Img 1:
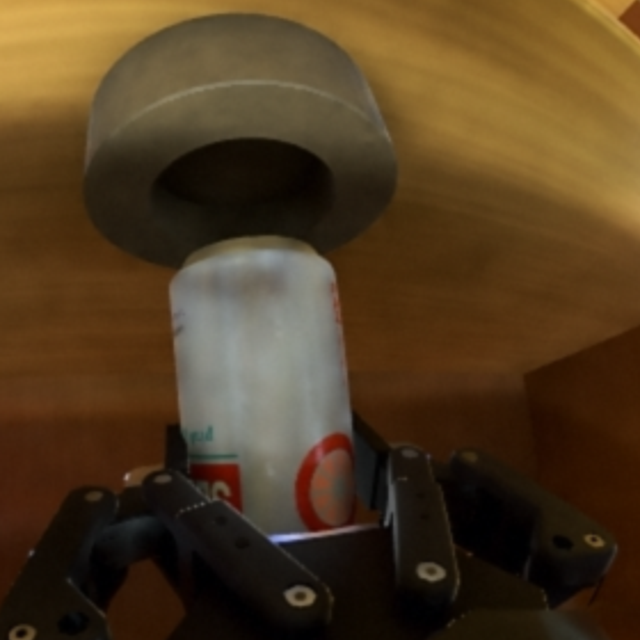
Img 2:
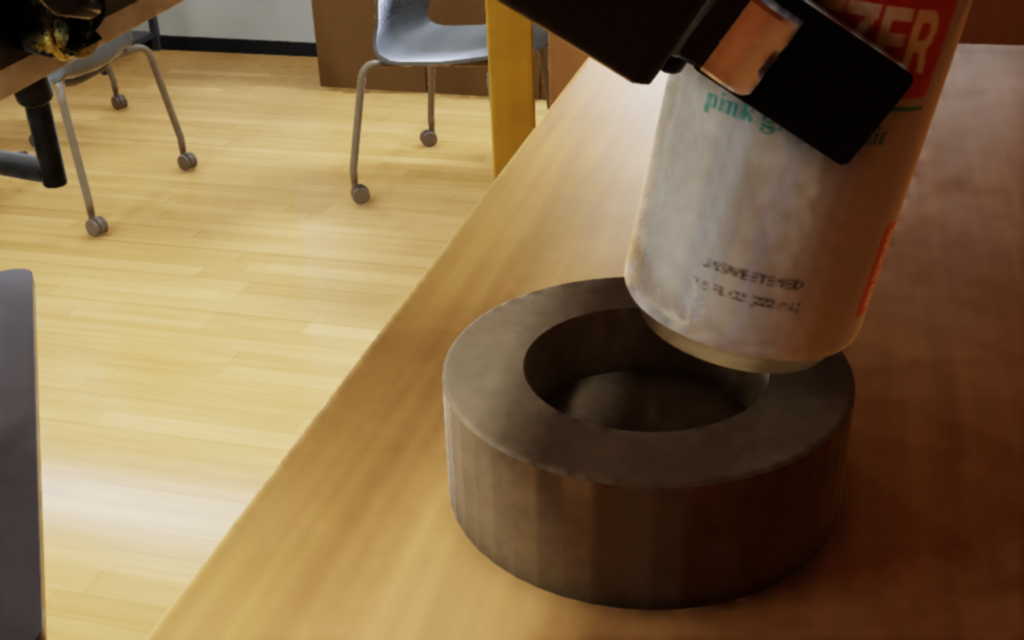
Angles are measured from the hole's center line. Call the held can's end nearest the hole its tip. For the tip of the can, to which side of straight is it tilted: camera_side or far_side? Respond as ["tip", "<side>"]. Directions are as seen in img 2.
["tip", "camera_side"]
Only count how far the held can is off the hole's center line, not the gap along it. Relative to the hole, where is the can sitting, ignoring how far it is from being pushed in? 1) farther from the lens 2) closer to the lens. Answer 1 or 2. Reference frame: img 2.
1
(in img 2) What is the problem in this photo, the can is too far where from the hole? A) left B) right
B
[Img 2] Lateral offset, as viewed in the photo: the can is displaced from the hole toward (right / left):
Right
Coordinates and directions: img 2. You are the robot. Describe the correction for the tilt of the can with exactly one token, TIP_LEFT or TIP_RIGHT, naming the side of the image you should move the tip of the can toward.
TIP_RIGHT
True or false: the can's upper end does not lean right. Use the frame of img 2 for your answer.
false
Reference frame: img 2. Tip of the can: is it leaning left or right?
Left.
